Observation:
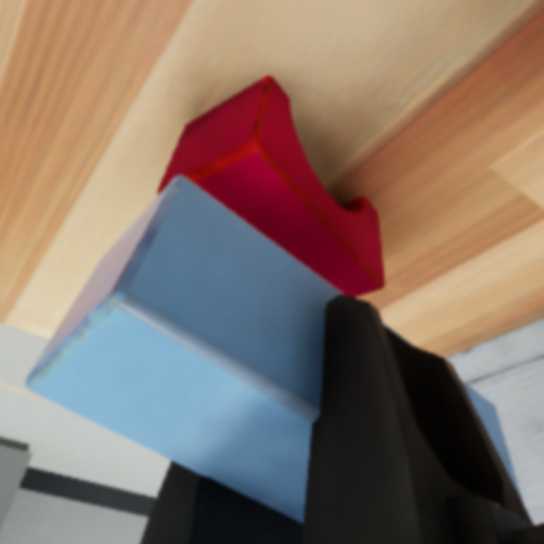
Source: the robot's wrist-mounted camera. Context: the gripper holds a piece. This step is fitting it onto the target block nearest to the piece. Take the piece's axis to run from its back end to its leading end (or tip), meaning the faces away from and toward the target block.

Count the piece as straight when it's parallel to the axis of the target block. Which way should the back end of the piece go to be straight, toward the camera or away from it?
Away from the camera, by 10.0°.

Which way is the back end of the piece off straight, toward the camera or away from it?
Toward the camera, by 10.0°.

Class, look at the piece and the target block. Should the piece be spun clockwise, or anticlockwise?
clockwise

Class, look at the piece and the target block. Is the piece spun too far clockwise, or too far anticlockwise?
anticlockwise

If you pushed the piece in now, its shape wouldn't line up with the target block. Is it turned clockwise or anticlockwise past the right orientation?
It's turned anticlockwise past it.

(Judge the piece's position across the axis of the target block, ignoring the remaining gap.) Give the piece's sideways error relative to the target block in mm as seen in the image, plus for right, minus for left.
+9.3 mm
